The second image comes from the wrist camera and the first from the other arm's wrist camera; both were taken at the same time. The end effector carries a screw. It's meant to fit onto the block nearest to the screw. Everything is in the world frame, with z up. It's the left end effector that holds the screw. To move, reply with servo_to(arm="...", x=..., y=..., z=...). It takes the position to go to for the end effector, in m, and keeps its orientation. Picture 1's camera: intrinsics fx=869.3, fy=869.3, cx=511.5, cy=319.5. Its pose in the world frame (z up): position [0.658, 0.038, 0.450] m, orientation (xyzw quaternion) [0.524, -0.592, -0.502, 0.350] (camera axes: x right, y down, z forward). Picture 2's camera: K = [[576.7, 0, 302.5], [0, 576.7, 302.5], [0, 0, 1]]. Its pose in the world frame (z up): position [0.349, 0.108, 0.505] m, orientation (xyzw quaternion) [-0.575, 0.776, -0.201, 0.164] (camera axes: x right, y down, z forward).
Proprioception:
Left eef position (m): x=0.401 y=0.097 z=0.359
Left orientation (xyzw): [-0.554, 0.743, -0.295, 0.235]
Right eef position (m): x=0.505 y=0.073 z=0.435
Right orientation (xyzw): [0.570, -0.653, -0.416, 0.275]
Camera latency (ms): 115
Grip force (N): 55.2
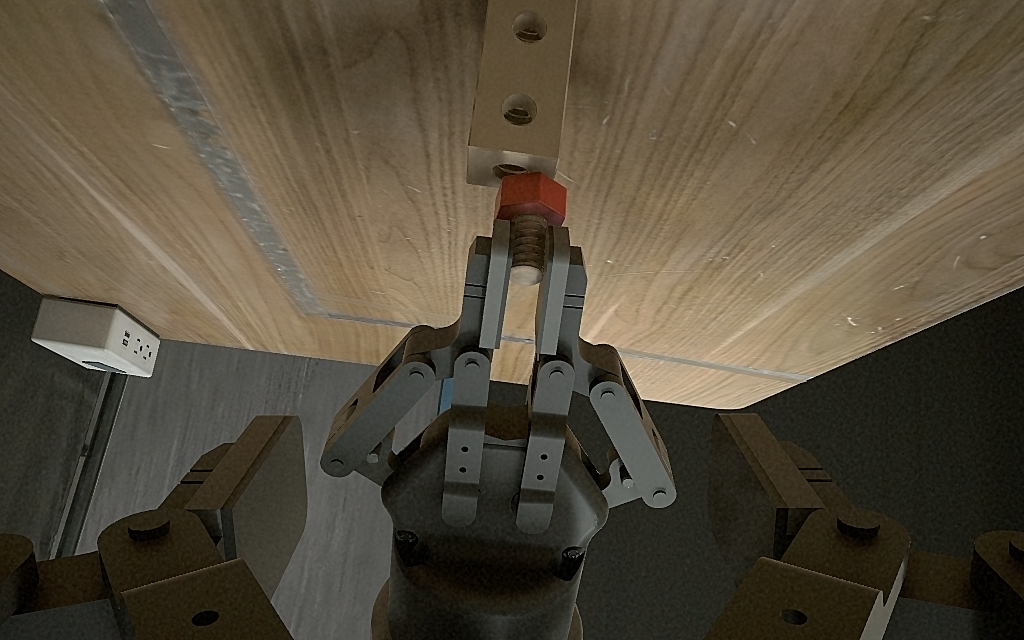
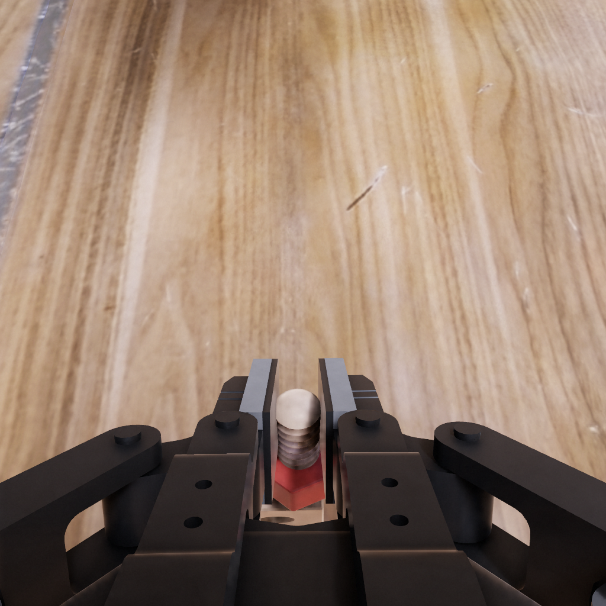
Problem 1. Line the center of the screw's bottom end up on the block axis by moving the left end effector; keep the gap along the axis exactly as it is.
servo_to(arm="left", x=0.408, y=0.103, z=0.359)
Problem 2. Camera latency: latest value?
115 ms
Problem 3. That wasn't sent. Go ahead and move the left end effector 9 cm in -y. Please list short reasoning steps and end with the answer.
Now at x=0.401 y=0.097 z=0.359
Move by x=0.000 y=-0.090 z=0.000
x: 0.401 + 0.000 = 0.401
y: 0.097 - 0.090 = 0.007
z: 0.359 + 0.000 = 0.359
Final answer: servo_to(arm="left", x=0.401, y=0.007, z=0.359)
